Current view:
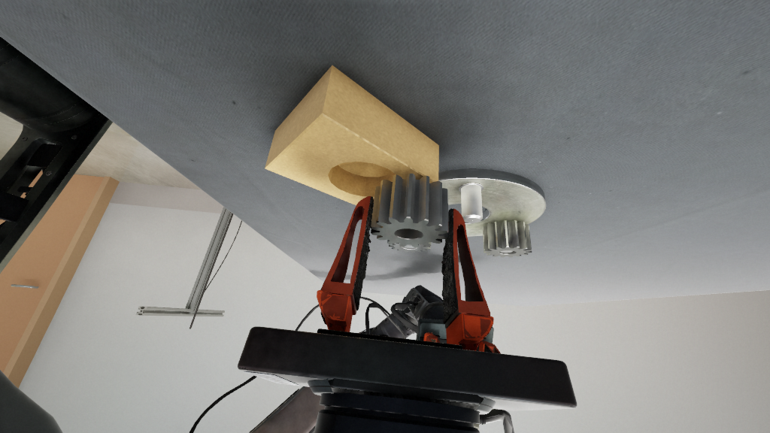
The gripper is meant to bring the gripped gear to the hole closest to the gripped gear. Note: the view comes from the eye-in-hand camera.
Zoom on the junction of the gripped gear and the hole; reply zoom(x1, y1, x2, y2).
zoom(280, 30, 590, 340)
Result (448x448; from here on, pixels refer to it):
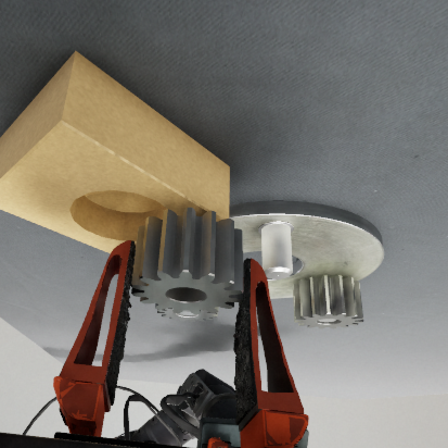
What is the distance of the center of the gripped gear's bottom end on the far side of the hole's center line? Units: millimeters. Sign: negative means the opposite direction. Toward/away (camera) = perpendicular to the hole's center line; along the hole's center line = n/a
-2.8
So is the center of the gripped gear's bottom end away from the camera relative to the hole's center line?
no
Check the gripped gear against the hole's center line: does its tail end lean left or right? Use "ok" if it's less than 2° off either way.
ok
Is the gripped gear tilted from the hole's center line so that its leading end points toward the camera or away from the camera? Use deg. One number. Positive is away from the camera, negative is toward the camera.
4
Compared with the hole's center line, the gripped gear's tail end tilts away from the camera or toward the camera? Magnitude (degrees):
toward, 4°
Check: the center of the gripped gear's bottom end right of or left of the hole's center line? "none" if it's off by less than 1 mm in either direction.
right
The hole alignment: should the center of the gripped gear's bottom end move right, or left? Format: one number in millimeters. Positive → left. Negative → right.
28.3
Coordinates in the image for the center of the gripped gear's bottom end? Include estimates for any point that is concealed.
(189, 237)
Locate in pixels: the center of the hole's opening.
(122, 218)
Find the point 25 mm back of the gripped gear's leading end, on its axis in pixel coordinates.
(186, 294)
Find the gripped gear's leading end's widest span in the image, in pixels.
105 px
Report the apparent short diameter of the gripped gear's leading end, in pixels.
54 px
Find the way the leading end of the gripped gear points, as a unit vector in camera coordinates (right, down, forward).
[0.09, -0.90, 0.43]
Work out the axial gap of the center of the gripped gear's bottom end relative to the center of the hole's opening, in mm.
7.0 mm
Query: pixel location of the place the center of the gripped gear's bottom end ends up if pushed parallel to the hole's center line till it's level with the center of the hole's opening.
(190, 221)
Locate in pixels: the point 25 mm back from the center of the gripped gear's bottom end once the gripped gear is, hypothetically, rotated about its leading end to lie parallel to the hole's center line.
(186, 296)
